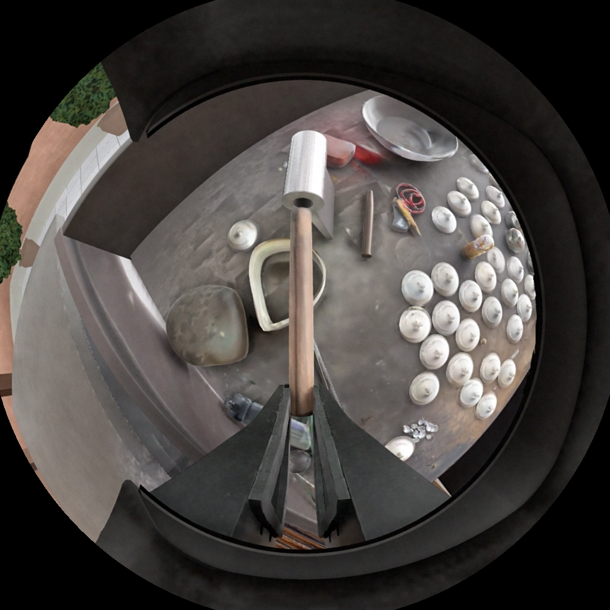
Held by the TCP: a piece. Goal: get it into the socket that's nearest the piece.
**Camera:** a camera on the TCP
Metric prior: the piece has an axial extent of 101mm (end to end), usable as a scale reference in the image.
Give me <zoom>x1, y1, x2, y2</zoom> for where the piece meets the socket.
<zoom>210, 170, 350, 310</zoom>
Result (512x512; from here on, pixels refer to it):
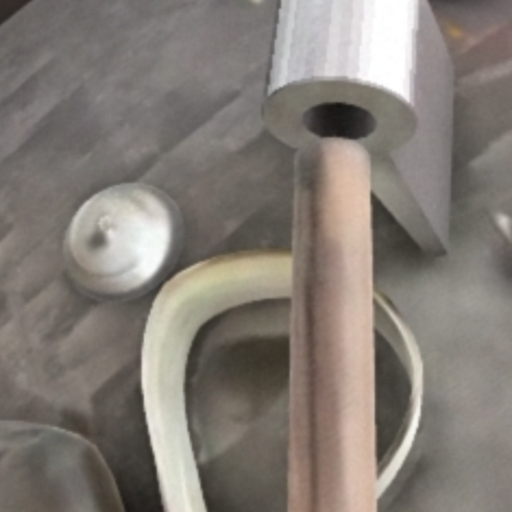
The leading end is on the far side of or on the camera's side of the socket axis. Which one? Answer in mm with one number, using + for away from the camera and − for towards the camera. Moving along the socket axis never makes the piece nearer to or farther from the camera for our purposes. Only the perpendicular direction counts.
-6
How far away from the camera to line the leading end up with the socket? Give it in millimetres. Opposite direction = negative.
6
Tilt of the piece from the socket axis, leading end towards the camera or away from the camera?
Away
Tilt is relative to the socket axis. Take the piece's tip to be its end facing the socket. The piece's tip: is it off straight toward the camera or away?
Away, by 8°.
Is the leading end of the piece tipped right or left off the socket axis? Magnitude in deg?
4° left
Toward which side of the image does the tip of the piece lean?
Left
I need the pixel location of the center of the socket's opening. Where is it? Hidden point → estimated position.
(339, 122)
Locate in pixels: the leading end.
(331, 159)
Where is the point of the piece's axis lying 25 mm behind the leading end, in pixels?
(331, 308)
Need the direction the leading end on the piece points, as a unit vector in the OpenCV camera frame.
[-0.01, -0.98, 0.21]
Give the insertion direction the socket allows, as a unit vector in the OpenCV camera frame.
[0.07, -0.99, 0.08]
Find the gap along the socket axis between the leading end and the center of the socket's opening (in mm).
10
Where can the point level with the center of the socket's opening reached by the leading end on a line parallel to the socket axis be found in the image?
(337, 103)
